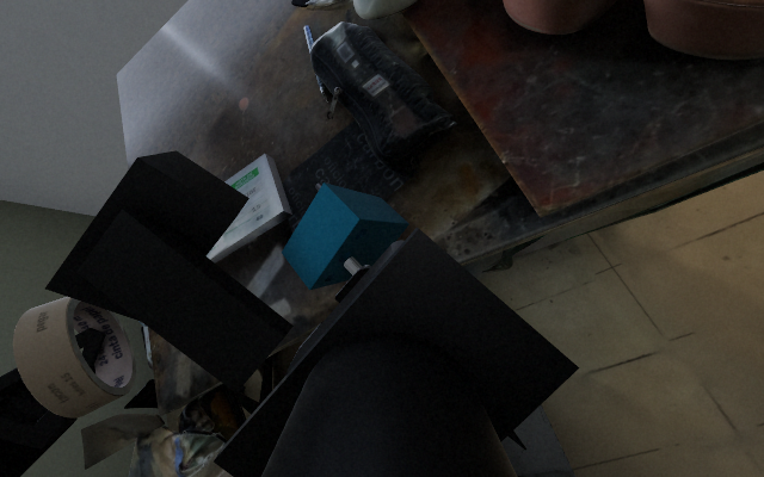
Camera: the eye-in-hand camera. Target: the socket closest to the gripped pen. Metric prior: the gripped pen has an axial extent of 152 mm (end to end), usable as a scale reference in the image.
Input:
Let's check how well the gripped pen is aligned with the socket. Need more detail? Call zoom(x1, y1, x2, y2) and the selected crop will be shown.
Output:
zoom(270, 220, 390, 340)
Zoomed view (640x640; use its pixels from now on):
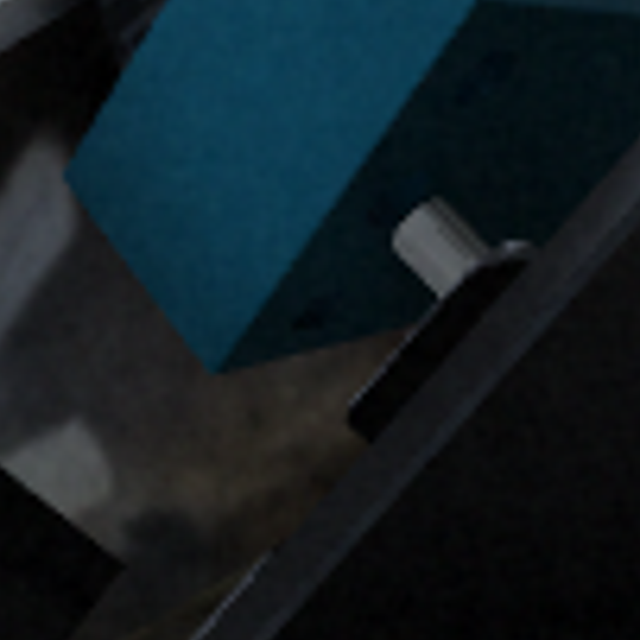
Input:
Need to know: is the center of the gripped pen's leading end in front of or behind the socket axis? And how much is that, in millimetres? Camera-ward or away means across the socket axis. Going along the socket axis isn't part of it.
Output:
Can't tell exactly from this view: somewhere between 5.0 mm in front and 5.0 mm behind. A closer look or another angle would help.
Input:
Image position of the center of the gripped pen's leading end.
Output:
(420, 224)
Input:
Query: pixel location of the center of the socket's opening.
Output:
(398, 199)
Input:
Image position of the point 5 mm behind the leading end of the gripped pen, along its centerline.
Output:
(442, 247)
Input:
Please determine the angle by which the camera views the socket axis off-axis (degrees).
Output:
66.2 degrees
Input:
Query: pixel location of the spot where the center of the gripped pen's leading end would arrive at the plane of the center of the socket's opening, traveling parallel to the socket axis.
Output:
(399, 200)
